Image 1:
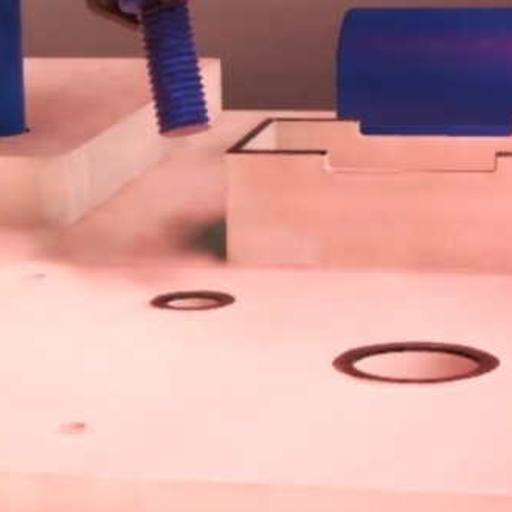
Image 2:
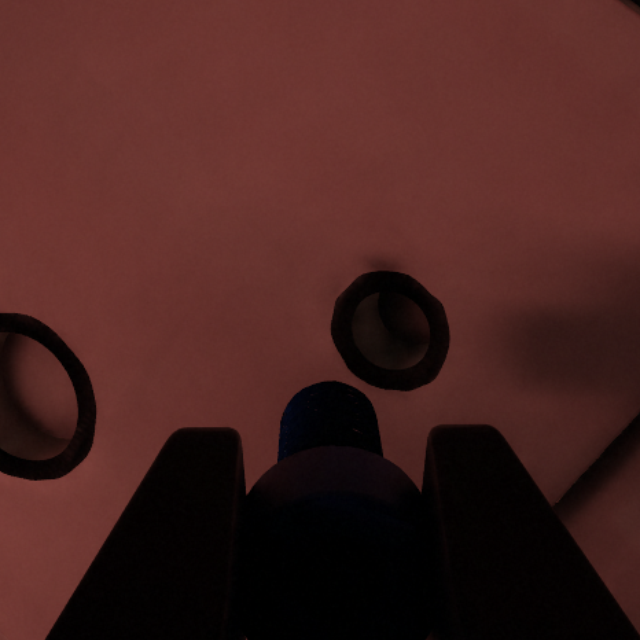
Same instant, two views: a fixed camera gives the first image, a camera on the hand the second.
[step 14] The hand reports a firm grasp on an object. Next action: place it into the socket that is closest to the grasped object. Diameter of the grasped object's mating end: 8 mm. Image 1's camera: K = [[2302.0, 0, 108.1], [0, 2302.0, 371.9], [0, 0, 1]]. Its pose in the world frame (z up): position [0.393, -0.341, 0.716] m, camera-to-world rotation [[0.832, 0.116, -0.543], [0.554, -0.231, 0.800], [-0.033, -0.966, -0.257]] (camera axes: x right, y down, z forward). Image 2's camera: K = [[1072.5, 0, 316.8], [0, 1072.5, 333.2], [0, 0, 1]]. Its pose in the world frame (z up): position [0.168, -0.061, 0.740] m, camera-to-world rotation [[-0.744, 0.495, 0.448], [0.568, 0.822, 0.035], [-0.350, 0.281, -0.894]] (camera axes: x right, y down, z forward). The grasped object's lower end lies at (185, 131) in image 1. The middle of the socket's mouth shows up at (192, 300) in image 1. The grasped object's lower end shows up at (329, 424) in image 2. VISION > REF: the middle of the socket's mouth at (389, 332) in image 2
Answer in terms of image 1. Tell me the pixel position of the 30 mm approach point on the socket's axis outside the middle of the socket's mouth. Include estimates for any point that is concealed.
(188, 103)

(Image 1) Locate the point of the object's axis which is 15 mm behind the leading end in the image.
(167, 34)

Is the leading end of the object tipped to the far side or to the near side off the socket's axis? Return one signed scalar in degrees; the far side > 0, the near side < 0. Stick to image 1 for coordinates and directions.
-19.1

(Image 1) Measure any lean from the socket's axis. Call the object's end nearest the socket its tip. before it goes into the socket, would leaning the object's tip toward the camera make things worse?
yes

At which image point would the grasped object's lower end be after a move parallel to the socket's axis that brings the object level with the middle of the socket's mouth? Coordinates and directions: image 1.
(189, 296)

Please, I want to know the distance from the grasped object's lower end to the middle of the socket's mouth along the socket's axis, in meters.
0.0254 m

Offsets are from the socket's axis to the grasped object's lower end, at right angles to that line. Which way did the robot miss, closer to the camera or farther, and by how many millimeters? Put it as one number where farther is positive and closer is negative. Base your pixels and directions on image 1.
+2.4 mm

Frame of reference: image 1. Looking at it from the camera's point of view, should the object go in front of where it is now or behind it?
front

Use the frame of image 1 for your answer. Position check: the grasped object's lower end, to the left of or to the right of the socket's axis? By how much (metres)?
left, 0.0005 m

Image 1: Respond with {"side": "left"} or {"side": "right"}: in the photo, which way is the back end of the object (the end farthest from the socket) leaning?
{"side": "left"}

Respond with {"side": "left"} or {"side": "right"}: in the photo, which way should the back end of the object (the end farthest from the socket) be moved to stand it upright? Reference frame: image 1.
{"side": "right"}

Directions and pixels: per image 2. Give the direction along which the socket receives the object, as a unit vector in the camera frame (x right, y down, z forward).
[0.35, -0.28, 0.89]

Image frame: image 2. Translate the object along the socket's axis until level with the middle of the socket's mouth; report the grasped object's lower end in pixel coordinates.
(411, 338)

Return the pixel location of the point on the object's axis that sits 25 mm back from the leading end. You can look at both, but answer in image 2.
(336, 570)

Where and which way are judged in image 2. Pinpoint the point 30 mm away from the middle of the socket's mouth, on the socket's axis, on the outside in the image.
(280, 437)

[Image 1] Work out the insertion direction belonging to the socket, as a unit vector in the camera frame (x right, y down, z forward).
[0.03, 0.97, 0.26]
